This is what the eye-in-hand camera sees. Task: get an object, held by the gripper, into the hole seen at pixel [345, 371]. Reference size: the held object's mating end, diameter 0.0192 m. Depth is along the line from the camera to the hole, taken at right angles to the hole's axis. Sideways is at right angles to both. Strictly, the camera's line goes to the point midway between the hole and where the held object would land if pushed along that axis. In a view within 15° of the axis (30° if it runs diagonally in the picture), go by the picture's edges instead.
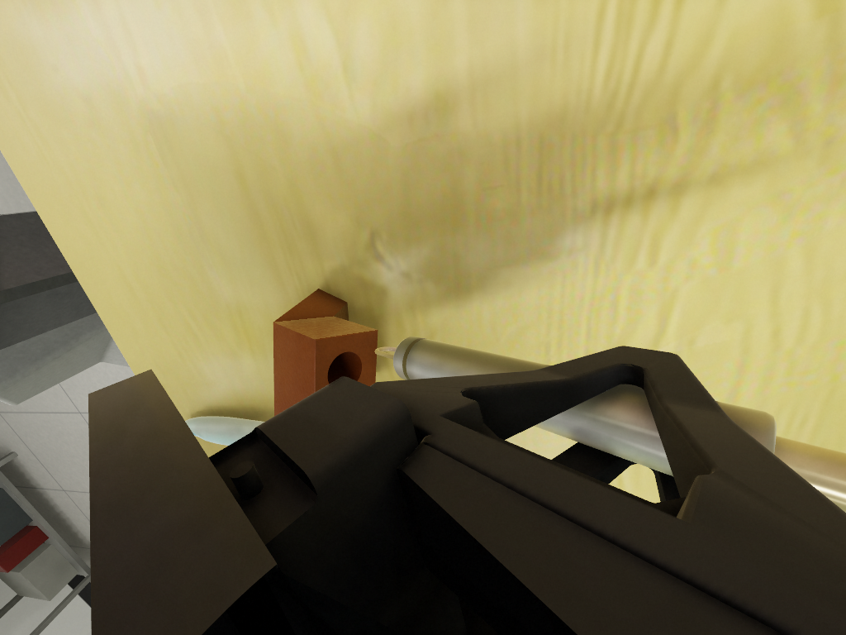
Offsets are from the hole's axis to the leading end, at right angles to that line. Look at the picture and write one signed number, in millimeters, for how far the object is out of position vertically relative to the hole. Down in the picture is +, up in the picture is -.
-16 mm
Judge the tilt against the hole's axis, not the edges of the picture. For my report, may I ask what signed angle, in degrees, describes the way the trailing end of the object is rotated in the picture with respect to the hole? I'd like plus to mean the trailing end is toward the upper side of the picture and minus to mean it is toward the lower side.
+2°
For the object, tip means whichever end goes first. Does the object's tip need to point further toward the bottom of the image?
No
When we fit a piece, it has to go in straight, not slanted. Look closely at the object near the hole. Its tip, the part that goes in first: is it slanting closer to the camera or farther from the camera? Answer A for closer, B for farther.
B
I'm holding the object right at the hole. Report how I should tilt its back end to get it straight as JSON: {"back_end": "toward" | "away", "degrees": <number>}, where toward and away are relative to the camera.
{"back_end": "away", "degrees": 5}
